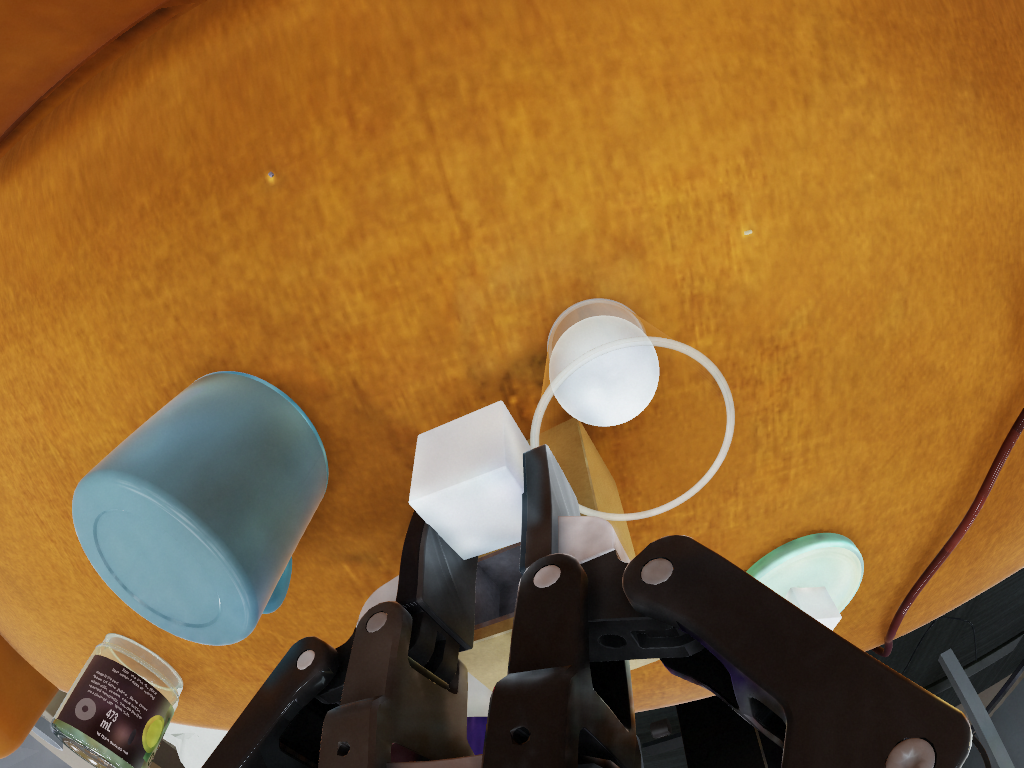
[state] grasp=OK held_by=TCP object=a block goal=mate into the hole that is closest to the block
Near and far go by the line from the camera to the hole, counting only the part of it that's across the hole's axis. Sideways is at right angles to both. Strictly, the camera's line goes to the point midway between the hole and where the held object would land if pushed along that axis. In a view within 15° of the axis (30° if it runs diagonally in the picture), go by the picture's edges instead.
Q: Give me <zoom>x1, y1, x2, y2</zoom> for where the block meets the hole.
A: <zoom>380, 370, 670, 660</zoom>
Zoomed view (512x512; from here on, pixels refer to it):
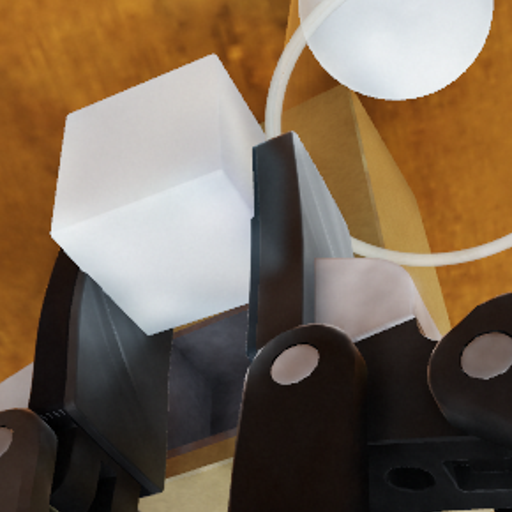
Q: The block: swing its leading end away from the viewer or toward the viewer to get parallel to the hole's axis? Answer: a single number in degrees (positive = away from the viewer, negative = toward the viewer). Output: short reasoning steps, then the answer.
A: Leading end at (217, 249)
20 mm back along its center line: (151, 161)
If it were straight, that would be at (142, 151)
The difference has a component of 10.9 px toward the viewer
At about 3.21 px/mm, that's 10.9 / 3.21 = 3.4 mm
Its tail end leans asin(3.4 / 20) = 10° that way, so its leading end points away from the viewer
=> -10
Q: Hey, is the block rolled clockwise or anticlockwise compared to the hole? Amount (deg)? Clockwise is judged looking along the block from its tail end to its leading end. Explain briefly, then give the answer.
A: Across its leading end, its midline runs from (144, 274) to (293, 222)
Matched to the hole, that would run from (144, 276) to (292, 220)
So it's rolled about 1° clockwise
=> Clockwise, 1 deg
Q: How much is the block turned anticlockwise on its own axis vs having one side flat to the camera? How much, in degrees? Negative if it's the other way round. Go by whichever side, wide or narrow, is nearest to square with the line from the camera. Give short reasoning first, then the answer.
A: Across its leading end, its midline runs from (144, 274) to (293, 222)
Square to the camera, that would run from (150, 298) to (282, 200)
So it's rolled about 24° clockwise
=> -24
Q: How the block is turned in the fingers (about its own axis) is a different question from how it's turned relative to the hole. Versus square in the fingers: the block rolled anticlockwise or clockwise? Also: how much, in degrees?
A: Anticlockwise, 1 deg
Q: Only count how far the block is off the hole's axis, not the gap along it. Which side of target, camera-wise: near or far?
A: Near.
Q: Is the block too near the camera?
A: Yes
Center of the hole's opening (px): (232, 368)
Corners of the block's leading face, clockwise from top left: (146, 217), (285, 165), (302, 286), (143, 338)
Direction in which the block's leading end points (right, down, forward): [0.43, 0.74, 0.52]
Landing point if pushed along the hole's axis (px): (292, 346)
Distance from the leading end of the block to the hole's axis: 11.1 mm
